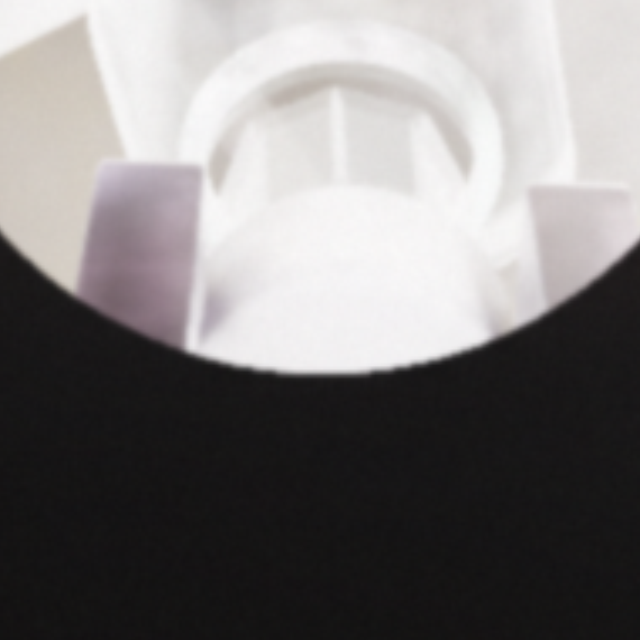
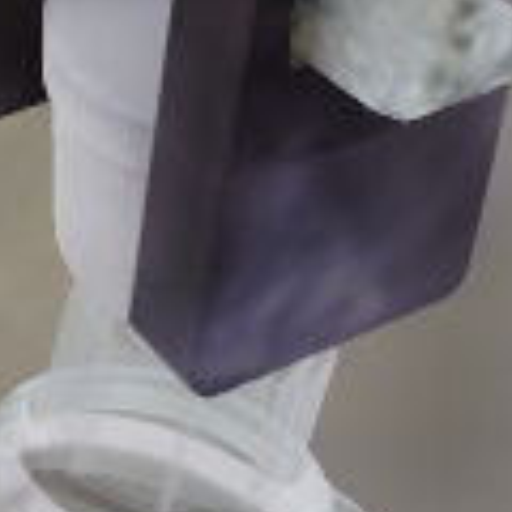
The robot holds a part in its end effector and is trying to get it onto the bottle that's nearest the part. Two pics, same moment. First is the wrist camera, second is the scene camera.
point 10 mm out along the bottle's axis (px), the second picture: [243, 191]
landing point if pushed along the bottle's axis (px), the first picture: [343, 272]
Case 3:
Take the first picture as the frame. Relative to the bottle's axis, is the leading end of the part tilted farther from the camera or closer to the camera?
farther
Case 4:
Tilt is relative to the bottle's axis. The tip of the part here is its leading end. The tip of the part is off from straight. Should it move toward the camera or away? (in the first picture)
toward
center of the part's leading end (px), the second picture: [233, 220]
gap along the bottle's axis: 8 mm
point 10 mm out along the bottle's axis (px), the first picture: [351, 366]
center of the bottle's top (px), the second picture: [205, 317]
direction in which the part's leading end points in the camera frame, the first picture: [0.00, -0.35, 0.94]
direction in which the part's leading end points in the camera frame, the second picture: [0.07, 0.66, 0.75]
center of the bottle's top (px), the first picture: [346, 276]
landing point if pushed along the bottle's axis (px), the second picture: [203, 320]
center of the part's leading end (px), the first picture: [347, 344]
